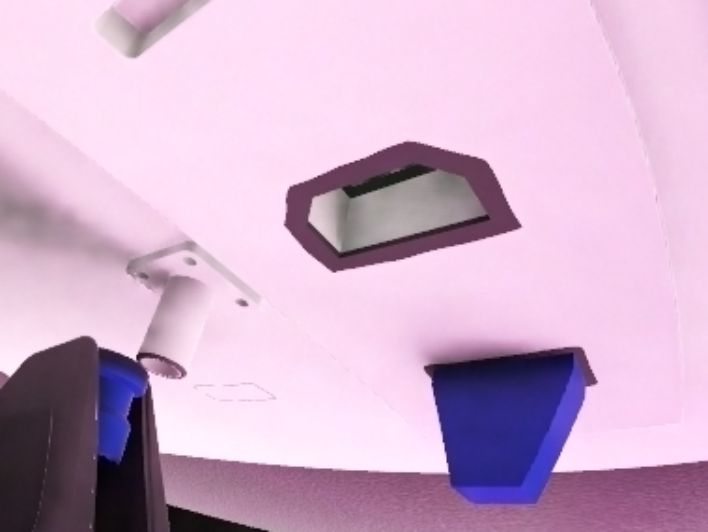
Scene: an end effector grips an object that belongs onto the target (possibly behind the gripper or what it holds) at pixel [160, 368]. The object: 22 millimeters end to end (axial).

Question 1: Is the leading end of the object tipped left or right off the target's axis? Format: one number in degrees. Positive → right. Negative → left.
-5
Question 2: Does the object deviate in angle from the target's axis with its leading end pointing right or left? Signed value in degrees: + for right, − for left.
-5
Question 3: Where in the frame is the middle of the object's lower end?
(107, 362)
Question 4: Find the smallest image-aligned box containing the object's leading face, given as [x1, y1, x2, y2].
[65, 343, 150, 380]
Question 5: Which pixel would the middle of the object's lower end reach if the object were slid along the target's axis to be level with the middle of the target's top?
(113, 348)
